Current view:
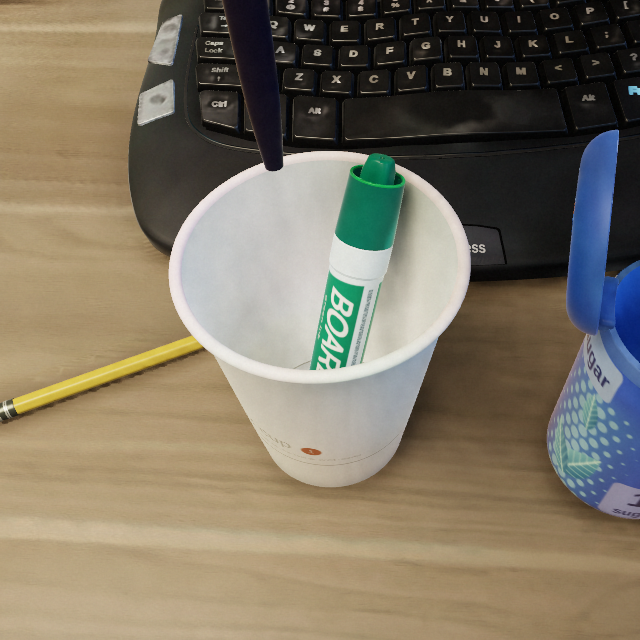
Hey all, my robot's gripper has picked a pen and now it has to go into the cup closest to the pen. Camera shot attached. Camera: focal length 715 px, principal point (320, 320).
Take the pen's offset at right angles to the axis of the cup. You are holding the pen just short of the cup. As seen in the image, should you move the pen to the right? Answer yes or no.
Yes
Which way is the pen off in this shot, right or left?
It's off to the left.
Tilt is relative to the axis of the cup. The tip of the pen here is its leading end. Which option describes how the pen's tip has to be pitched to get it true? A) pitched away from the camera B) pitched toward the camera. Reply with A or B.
A
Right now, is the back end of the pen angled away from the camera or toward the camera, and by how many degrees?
Away from the camera, 6 degrees
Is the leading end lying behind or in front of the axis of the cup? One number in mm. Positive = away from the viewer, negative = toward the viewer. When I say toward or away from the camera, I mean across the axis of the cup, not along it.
8.9
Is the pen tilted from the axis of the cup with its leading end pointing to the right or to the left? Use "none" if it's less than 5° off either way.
none
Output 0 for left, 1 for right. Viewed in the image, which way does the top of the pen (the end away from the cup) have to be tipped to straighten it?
1
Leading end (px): (274, 165)
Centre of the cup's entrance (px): (318, 251)
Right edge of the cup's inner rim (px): (457, 235)
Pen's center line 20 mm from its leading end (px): (262, 100)
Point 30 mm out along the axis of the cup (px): (312, 175)
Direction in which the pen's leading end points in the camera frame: [0.10, 0.67, 0.74]
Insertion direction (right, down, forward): [0.05, 0.59, 0.81]
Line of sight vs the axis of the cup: 42°
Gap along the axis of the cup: 26.7 mm
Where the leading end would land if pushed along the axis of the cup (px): (283, 233)
